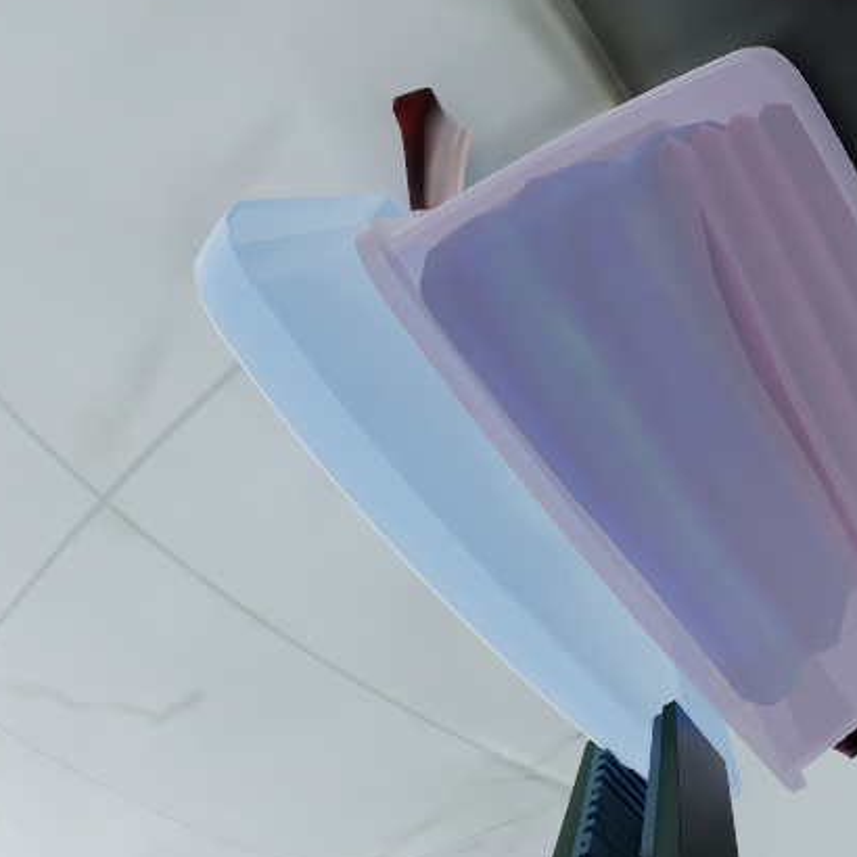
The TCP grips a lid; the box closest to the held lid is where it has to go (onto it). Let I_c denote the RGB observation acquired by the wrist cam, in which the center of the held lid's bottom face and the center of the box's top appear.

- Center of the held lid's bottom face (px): (540, 467)
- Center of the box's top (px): (600, 499)
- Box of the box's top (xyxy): [330, 224, 806, 809]
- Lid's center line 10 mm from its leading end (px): (513, 486)
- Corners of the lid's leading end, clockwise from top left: (190, 200), (396, 194), (686, 568), (752, 822)
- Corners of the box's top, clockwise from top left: (330, 228), (432, 224), (702, 593), (806, 809)
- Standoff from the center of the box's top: 9.3 mm
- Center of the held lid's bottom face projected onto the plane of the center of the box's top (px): (566, 450)
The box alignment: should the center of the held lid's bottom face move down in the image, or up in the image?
Down
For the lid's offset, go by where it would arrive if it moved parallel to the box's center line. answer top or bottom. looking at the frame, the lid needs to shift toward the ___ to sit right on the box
bottom
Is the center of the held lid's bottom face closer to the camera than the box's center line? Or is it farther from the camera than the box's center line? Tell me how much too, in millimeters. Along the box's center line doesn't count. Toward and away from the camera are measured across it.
Hard to tell from this view: probably between 10.0 mm closer and 7.0 mm farther. A closer look or another angle would help.
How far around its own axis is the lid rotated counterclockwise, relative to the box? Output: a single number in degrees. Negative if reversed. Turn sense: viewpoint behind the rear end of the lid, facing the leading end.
2
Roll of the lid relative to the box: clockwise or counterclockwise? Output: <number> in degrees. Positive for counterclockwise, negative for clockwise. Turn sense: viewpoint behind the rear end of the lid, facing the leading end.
2
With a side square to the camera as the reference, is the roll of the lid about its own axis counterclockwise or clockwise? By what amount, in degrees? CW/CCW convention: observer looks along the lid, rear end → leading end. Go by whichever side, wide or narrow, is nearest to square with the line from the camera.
18 degrees clockwise
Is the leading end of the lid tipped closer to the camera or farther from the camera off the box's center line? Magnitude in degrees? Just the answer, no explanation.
6 degrees closer
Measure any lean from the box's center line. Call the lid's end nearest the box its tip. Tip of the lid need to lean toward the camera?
No
